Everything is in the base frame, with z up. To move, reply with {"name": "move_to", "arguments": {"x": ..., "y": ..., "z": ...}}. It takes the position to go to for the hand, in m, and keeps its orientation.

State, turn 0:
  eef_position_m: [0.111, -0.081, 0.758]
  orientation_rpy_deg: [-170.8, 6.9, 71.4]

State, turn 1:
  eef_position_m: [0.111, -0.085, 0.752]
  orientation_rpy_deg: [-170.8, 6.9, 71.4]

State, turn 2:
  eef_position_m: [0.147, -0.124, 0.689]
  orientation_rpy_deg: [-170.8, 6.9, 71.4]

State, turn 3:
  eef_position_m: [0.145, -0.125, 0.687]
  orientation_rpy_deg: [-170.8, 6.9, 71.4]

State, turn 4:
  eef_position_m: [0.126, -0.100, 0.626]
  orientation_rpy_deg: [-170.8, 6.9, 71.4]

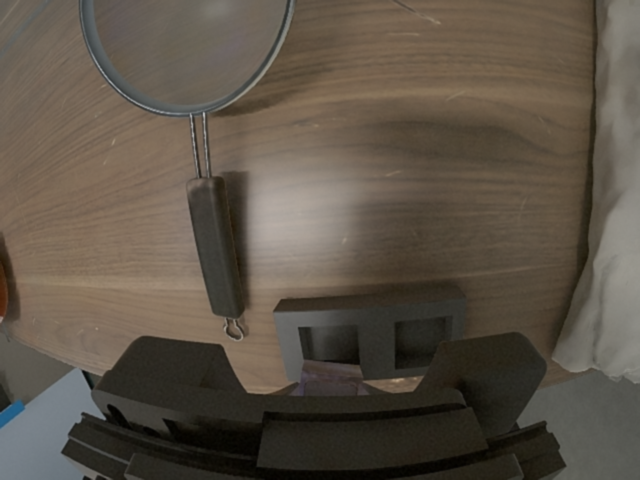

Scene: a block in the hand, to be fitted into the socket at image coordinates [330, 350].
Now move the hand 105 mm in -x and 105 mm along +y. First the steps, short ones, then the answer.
Now at [0.126, -0.100, 0.626]
Move by [-0.105, 0.105, 0.000]
x: 0.126 - 0.105 = 0.021
y: -0.100 + 0.105 = 0.005
z: 0.626 + 0.000 = 0.626
Answer: {"name": "move_to", "arguments": {"x": 0.021, "y": 0.005, "z": 0.626}}
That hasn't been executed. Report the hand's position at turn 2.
[0.147, -0.124, 0.689]
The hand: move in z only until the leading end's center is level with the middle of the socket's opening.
{"name": "move_to", "arguments": {"x": 0.126, "y": -0.100, "z": 0.615}}
